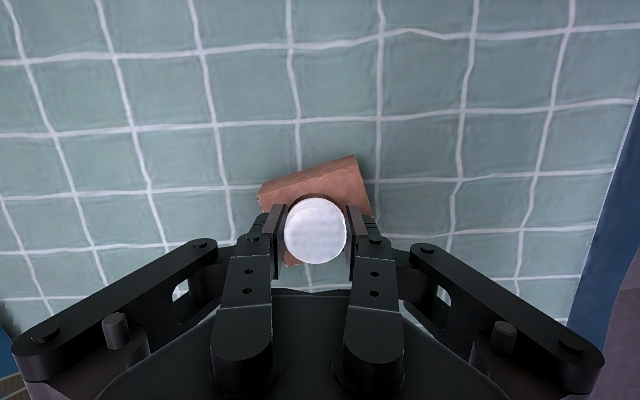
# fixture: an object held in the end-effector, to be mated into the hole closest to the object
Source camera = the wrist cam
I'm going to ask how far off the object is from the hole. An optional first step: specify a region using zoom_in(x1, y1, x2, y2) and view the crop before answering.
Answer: zoom_in(250, 150, 380, 280)
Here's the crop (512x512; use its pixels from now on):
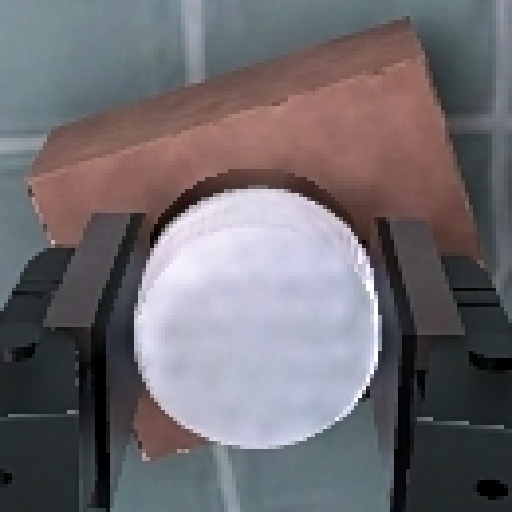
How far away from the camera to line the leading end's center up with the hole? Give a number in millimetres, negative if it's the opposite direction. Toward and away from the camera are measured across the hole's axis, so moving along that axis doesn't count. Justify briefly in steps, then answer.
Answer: Leading end at [257, 296], hole at [256, 274]
Gap along the axis ≈ 16.4 mm
Pushed straight in, it lands at [259, 245]
Its miss has a component of 28.7 px toward the camera
Scale that way ≈ 6.34 px/mm
Offset = 28.7 / 6.34 = 4.5 mm
Final answer: 4.5
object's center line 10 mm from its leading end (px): [256, 330]
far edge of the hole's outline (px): [254, 373]
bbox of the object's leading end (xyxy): [141, 186, 374, 399]
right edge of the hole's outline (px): [369, 277]
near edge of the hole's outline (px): [259, 168]
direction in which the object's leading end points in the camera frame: [0.00, -0.34, 0.94]
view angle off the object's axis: 24°
